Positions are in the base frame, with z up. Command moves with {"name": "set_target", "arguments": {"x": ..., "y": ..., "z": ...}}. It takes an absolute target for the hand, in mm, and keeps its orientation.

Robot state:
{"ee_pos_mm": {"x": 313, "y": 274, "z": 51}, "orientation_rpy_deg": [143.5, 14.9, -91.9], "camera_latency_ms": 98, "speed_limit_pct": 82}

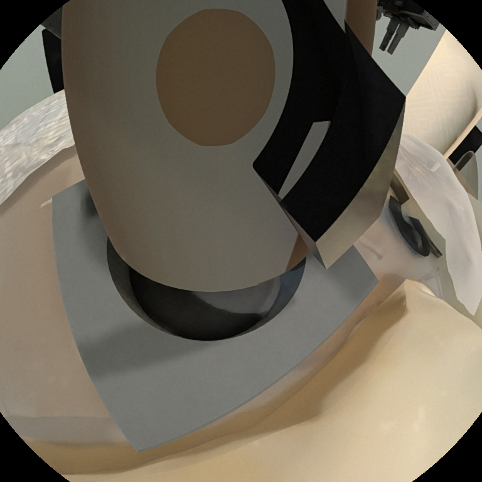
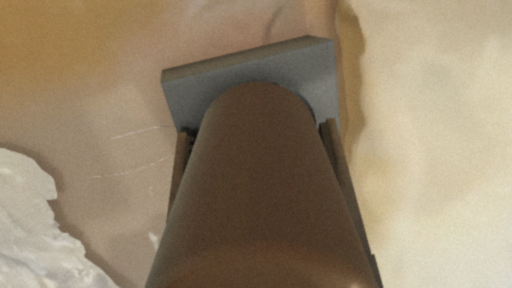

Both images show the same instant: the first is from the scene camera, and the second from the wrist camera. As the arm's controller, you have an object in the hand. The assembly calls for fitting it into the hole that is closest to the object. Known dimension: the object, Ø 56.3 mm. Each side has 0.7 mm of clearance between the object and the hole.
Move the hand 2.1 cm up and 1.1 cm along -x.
{"name": "set_target", "arguments": {"x": 302, "y": 274, "z": 72}}
